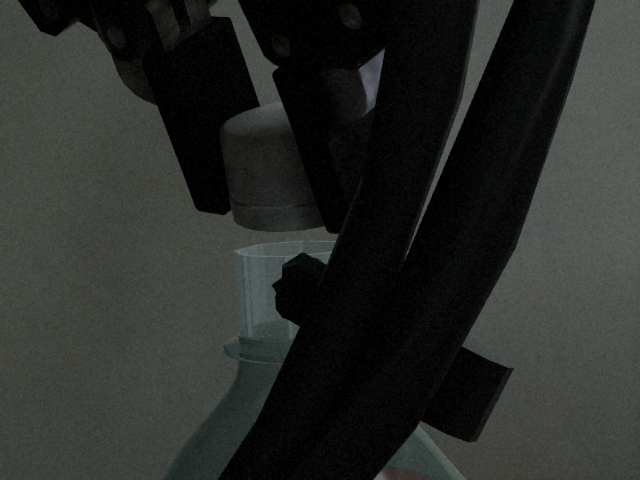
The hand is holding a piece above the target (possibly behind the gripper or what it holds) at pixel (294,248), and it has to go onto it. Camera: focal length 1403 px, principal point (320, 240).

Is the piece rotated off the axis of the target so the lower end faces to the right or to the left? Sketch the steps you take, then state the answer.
Lower end at (305, 206)
10 mm back along its center line: (298, 161)
If it were straight, that would be at (303, 159)
The difference has a component of 4.9 px to the left
At about 4.78 px/mm, that's 4.9 / 4.78 = 1.0 mm
Its rear end leans asin(1.0 / 10) = 6° that way, so its lower end points to the right
=> right

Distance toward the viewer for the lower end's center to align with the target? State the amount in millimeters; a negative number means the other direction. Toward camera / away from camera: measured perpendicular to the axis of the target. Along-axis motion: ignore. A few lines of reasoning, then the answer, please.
Lower end at (305, 206), target at (294, 248)
Gap along the axis ≈ 8.6 mm
Pushed straight on, it lands at (308, 247)
Its miss has a component of 0.3 px away from the viewer
Scale that way ≈ 0.61 px/mm
Offset = 0.3 / 0.61 = 0.5 mm
=> 0.5

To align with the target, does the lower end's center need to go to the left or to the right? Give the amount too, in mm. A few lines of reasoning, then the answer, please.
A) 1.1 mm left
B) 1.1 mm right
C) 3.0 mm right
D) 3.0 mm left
Lower end at (305, 206), target at (294, 248)
Gap along the axis ≈ 8.6 mm
Pushed straight on, it lands at (308, 247)
Its miss has a component of 14.0 px to the right
Scale that way ≈ 4.73 px/mm
Offset = 14.0 / 4.73 = 3.0 mm
=> D

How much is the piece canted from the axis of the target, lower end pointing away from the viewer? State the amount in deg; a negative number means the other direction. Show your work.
If it were straight, the piece would be seen about 84° from end-on
It's seen about 72° from end-on
Its rear end leans 84 - 72 = 12° toward the viewer, so its lower end points away from the viewer
=> 12

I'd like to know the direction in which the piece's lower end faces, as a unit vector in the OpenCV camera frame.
[0.15, 0.93, 0.33]

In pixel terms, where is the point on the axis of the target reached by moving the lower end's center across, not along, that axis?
(291, 207)
